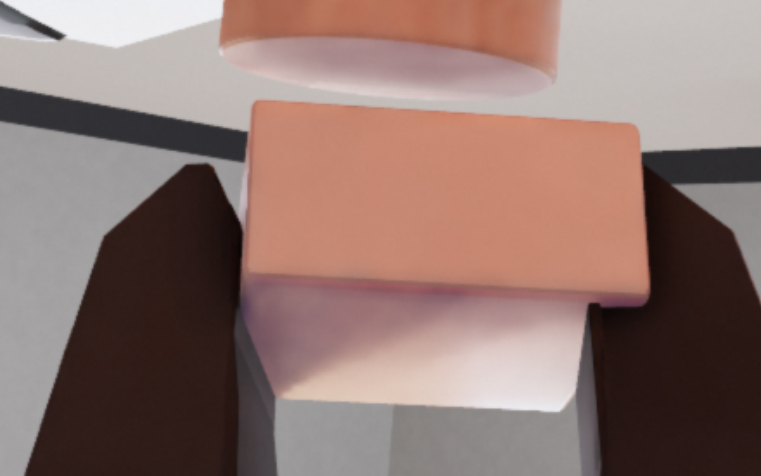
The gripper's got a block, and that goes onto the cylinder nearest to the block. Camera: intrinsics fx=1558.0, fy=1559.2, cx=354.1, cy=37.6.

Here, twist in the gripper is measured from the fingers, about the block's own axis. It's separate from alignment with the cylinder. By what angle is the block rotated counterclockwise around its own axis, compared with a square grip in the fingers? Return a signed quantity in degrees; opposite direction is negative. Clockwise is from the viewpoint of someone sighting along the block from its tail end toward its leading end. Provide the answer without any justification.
-11
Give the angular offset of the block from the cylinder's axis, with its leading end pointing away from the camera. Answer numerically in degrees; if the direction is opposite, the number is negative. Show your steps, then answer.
If it were straight, the block would be seen about 84° from end-on
It's seen about 65° from end-on
Its tail end leans 84 - 65 = 19° closer to the camera, so its leading end points farther from the camera
=> 19
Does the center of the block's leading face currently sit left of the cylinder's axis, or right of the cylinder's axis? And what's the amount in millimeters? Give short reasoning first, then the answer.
Leading end at [420, 185], cylinder at [386, 72]
Gap along the axis ≈ 9.5 mm
Pushed straight on, it lands at [429, 75]
Its miss has a component of 42.5 px right
Scale that way ≈ 11.71 px/mm
Offset = 42.5 / 11.71 = 3.6 mm
=> right, 3.6 mm
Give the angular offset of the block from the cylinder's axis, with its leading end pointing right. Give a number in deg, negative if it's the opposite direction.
-4
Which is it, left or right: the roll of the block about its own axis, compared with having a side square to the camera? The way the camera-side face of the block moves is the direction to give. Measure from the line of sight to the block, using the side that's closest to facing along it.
right
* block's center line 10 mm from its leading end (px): [420, 298]
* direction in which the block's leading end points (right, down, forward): [0.02, -0.87, 0.50]
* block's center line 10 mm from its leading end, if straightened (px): [410, 305]
